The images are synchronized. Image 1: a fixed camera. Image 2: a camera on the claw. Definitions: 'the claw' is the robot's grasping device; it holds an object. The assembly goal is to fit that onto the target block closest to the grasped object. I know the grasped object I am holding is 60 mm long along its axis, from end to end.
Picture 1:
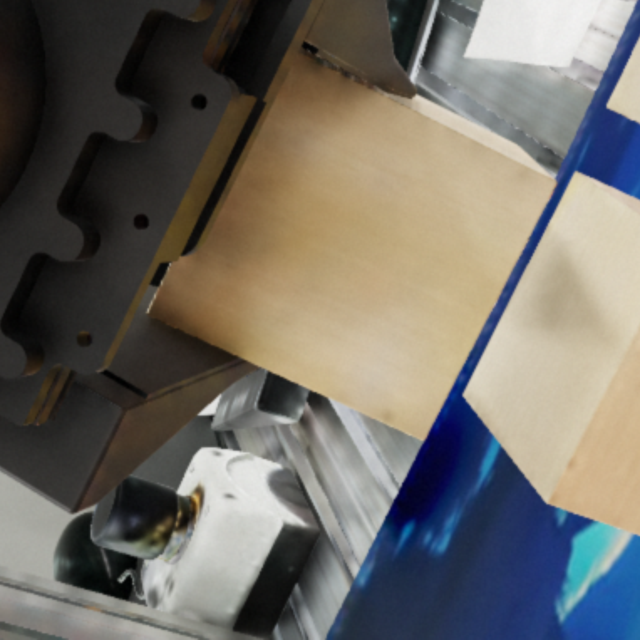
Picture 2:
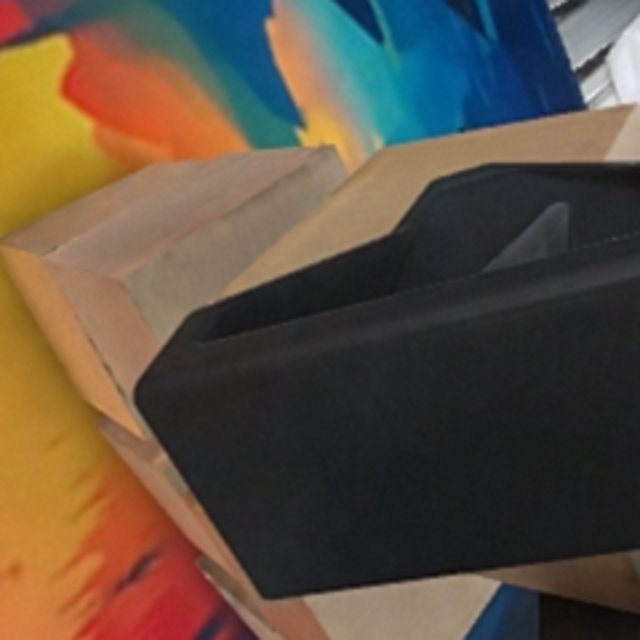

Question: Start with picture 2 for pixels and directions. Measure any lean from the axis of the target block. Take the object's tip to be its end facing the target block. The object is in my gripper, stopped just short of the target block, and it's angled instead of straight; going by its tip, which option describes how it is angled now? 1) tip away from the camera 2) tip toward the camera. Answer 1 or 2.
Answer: 2

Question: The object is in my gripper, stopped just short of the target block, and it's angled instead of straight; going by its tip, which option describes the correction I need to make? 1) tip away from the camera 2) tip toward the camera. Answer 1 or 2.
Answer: 1
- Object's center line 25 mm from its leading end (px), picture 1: [370, 232]
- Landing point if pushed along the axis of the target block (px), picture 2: [307, 317]
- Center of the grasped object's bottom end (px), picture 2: [365, 331]

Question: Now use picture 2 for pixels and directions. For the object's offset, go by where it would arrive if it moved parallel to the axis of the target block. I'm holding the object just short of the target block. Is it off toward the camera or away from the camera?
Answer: It's off away from the camera.

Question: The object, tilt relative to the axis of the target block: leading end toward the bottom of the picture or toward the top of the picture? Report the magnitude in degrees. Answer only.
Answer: 10° down

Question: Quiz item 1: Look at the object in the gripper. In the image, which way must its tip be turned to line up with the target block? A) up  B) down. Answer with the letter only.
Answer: A
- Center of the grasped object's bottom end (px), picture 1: [475, 282]
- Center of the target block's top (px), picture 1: [561, 326]
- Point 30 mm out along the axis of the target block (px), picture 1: [444, 278]
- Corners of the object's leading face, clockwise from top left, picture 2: [206, 303], [381, 147], [470, 349], [347, 547]
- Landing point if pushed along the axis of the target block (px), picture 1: [560, 317]
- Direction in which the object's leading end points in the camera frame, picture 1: [0.89, 0.43, 0.17]
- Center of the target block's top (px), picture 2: [298, 317]

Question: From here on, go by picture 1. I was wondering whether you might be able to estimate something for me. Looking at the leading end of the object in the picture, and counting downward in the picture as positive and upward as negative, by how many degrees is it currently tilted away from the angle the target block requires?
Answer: +3°

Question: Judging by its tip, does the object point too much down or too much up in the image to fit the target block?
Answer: down

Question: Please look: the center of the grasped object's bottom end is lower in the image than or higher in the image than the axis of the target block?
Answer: Higher

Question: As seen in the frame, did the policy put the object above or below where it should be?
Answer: Above

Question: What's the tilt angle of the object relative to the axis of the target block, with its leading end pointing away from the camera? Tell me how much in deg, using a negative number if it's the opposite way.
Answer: -14

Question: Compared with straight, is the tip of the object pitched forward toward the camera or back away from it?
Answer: The tip is pitched forward toward the camera.
